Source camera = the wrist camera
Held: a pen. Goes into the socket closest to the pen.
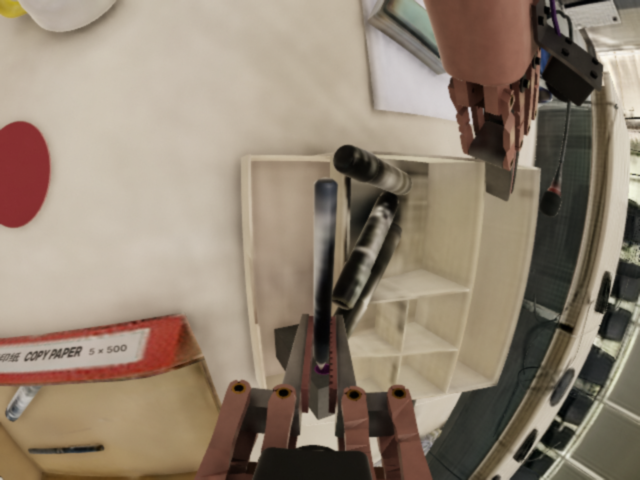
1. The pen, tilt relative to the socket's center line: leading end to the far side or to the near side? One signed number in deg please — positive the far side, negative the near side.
22

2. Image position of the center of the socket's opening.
[323, 368]

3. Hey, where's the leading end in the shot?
[320, 369]

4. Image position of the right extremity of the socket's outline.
[331, 369]

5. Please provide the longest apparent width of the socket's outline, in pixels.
16 px

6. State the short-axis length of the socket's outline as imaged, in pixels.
9 px

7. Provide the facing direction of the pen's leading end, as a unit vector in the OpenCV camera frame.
[-0.01, 0.82, 0.57]

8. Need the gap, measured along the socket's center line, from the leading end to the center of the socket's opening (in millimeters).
0.3 mm

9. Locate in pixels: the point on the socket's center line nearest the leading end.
[323, 368]

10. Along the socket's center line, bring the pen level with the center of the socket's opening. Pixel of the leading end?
[320, 369]
